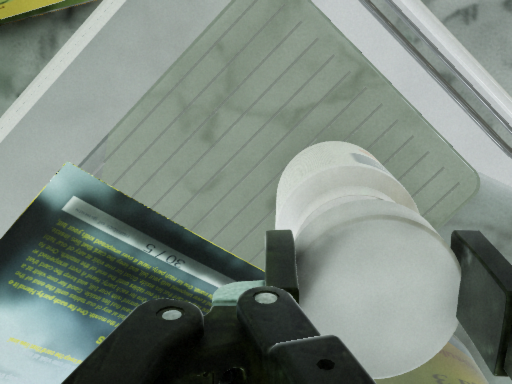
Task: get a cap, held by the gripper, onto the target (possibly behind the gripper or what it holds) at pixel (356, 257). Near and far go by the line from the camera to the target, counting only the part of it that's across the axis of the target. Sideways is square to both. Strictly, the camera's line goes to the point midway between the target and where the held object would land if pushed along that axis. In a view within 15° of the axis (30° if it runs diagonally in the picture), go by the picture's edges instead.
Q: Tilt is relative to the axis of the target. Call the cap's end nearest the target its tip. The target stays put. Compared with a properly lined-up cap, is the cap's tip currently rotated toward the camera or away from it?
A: The tip is rotated 3.8° toward the camera.
